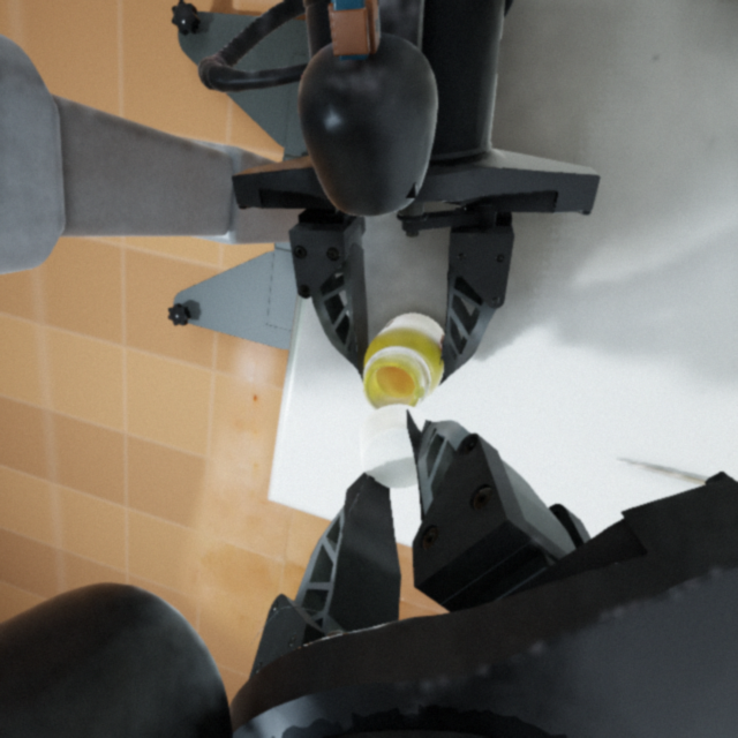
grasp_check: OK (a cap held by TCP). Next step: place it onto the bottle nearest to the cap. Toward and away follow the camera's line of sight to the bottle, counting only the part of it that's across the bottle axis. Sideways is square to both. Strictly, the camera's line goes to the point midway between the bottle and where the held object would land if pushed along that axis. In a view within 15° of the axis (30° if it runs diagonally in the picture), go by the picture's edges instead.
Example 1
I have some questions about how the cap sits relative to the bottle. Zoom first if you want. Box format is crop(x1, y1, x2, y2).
crop(290, 320, 500, 530)
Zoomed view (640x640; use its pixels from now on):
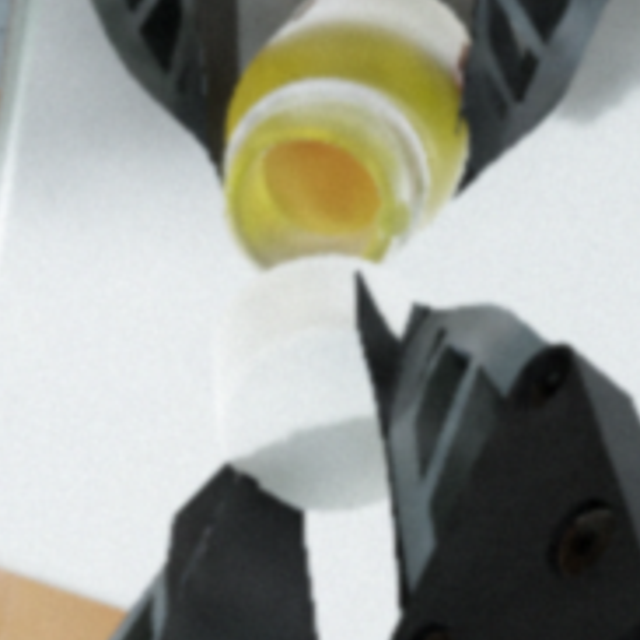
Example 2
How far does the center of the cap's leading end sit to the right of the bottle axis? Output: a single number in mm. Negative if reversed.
8.8
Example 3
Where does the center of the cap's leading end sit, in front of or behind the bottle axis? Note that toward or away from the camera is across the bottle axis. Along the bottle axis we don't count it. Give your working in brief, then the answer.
Leading end at (323, 348), bottle at (313, 213)
Gap along the axis ≈ 10.6 mm
Pushed straight on, it lands at (335, 316)
Its miss has a component of 86.2 px away from the viewer
Scale that way ≈ 6.24 px/mm
Offset = 86.2 / 6.24 = 13.8 mm
So: Behind
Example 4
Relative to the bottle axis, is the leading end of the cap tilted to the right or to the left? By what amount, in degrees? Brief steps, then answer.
Leading end at (323, 348)
10 mm back along its center line: (330, 393)
If it were straight, that would be at (311, 381)
The difference has a component of 22.5 px to the right
At about 7.54 px/mm, that's 22.5 / 7.54 = 3.0 mm
Its tail end leans asin(3.0 / 10) = 17° that way, so its leading end points to the left
So: Left, 17 deg
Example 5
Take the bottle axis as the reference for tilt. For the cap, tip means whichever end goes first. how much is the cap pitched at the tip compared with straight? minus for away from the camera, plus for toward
+5°
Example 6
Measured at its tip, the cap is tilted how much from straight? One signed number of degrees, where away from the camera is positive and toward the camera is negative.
-5°
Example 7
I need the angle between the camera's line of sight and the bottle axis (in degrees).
22 deg
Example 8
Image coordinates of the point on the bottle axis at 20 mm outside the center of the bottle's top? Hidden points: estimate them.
(288, 266)
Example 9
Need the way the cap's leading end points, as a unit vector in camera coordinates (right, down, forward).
[-0.04, -0.47, 0.88]
